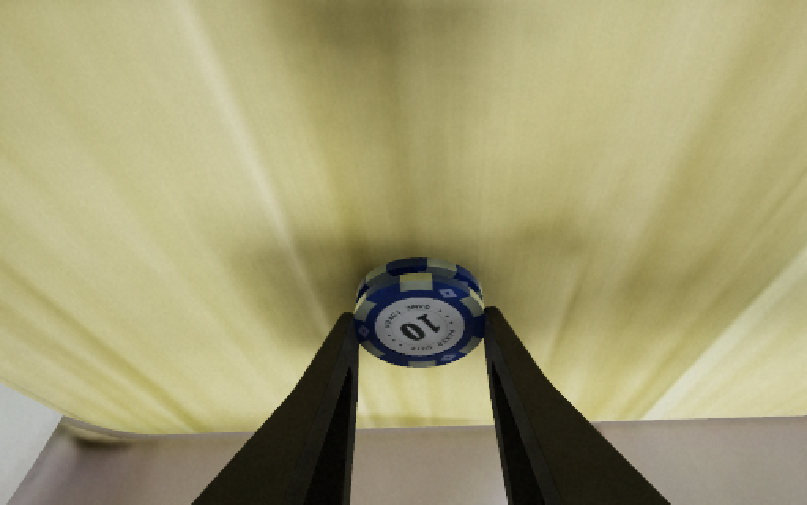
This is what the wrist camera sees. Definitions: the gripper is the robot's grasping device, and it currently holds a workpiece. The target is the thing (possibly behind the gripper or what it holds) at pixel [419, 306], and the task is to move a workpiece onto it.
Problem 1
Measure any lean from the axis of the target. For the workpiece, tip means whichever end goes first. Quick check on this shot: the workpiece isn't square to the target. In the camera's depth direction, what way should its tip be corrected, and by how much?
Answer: Toward the camera, 8.3°

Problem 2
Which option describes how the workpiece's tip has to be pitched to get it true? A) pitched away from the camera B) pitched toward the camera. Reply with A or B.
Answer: B
